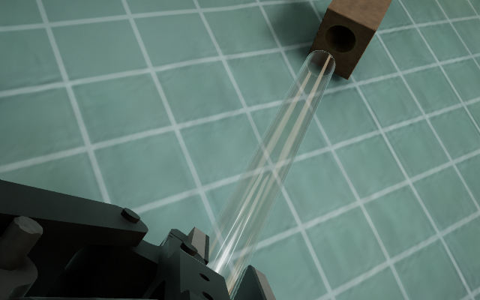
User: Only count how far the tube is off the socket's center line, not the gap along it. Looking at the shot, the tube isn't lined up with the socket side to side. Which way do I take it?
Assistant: Right
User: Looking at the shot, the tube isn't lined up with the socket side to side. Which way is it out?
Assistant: Left
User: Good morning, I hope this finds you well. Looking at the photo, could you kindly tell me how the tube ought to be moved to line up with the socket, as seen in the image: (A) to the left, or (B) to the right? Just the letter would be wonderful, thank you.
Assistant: B
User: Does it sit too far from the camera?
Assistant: Yes.
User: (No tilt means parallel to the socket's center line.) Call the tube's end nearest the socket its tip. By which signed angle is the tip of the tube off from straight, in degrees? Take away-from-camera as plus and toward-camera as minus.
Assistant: +13°
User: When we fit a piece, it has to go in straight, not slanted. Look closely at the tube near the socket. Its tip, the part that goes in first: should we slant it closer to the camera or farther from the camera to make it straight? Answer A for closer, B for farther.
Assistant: A
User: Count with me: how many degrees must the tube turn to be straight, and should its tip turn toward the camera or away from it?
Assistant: 13 degrees, toward the camera.
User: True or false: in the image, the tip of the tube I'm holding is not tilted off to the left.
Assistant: False
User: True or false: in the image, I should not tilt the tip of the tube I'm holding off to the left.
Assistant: True
